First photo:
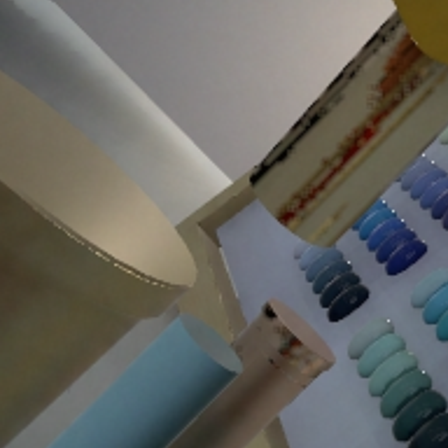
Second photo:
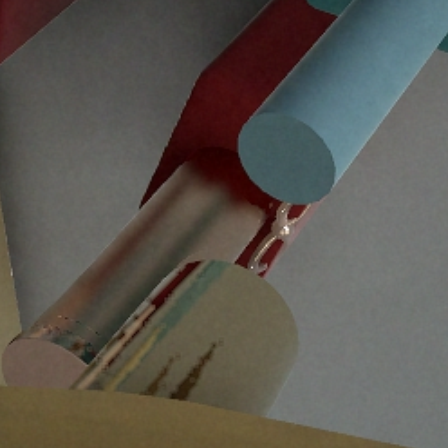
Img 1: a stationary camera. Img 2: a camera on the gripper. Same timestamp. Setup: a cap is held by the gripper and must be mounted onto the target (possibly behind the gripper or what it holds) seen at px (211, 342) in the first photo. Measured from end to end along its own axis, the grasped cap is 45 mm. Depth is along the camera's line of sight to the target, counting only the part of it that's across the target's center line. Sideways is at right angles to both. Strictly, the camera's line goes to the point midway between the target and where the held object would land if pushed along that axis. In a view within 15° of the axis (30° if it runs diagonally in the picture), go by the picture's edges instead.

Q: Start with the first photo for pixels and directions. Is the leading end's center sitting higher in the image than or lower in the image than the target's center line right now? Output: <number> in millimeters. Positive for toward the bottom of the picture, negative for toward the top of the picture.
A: -4
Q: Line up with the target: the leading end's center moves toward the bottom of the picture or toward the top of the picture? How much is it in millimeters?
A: Down, 4 mm
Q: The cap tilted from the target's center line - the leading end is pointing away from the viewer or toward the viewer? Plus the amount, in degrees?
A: Away, 14 deg
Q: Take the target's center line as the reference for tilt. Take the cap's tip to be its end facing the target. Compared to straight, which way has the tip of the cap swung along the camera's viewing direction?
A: Away from the camera
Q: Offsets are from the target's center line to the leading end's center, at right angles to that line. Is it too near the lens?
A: No
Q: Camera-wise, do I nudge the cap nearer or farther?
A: nearer
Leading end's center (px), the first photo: x=293, y=209
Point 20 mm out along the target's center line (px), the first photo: x=340, y=214
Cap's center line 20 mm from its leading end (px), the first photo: x=409, y=82
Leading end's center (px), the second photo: x=223, y=330
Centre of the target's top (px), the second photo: x=285, y=159
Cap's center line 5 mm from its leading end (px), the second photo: x=200, y=363
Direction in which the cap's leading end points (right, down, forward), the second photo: [0.36, -0.41, 0.84]
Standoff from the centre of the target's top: 16 mm
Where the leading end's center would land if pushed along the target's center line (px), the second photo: x=310, y=213
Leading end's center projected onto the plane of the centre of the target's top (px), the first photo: x=190, y=310
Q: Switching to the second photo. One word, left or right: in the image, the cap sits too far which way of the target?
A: right
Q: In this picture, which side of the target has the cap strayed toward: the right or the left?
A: It has strayed toward the right.
